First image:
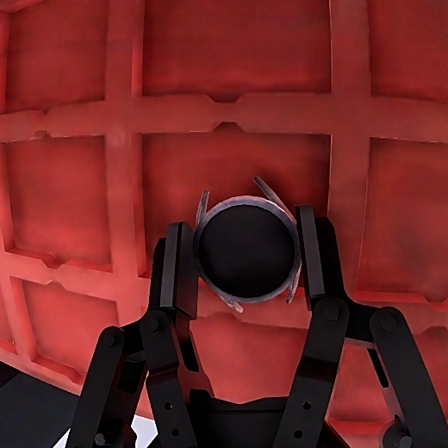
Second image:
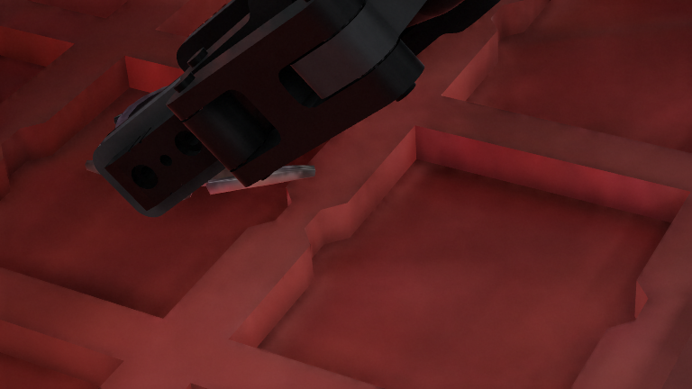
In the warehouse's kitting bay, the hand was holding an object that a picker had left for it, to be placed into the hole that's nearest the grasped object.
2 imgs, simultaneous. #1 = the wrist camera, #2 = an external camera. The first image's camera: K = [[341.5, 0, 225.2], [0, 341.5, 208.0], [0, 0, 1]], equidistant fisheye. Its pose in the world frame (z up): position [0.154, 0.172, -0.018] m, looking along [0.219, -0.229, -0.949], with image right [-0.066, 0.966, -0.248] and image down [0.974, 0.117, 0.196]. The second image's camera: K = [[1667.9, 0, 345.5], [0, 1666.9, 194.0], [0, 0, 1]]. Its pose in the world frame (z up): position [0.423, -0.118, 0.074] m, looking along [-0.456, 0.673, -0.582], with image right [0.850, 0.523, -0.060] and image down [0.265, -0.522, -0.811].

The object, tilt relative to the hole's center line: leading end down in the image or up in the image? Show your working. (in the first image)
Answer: Leading end at (248, 246)
10 mm back along its center line: (245, 252)
If it were straight, that would be at (244, 253)
The difference has a component of 1.4 px up in the image
At about 2.29 px/mm, that's 1.4 / 2.29 = 0.6 mm
Its back end leans asin(0.6 / 10) = 3° that way, so its leading end points down in the image
Final answer: down
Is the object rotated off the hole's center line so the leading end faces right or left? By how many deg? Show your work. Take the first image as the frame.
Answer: Leading end at (248, 246)
10 mm back along its center line: (245, 252)
If it were straight, that would be at (244, 253)
The difference has a component of 1.3 px right
At about 2.39 px/mm, that's 1.3 / 2.39 = 0.5 mm
Its back end leans asin(0.5 / 10) = 3° that way, so its leading end points left
Final answer: left, 3°
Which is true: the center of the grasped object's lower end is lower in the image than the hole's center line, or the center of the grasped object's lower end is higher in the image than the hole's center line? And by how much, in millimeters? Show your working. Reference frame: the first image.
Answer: Leading end at (248, 246), hole at (223, 213)
Gap along the axis ≈ 1.8 mm
Pushed straight in, it lands at (249, 245)
Its miss has a component of 29.9 px down in the image
Scale that way ≈ 2.18 px/mm
Offset = 29.9 / 2.18 = 13.7 mm
Final answer: lower, 13.7 mm
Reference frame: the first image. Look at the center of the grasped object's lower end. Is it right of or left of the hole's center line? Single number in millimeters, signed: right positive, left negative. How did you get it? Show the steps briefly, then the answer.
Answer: Leading end at (248, 246), hole at (223, 213)
Gap along the axis ≈ 1.8 mm
Pushed straight in, it lands at (249, 245)
Its miss has a component of 26.2 px right
Scale that way ≈ 2.21 px/mm
Offset = 26.2 / 2.21 = 11.9 mm
Final answer: 11.9
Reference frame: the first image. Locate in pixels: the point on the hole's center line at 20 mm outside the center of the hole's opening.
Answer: (210, 224)
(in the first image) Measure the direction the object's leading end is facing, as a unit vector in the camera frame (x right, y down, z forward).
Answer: [0.20, -0.14, 0.97]
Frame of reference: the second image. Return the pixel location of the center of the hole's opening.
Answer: (141, 172)
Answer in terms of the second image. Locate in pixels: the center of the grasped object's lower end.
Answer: (212, 153)
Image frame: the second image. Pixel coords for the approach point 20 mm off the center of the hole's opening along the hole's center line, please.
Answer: (130, 104)
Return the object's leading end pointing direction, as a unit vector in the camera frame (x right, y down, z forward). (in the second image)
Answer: [0.09, 0.85, 0.52]
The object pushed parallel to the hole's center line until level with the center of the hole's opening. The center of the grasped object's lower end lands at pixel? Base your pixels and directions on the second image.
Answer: (213, 159)
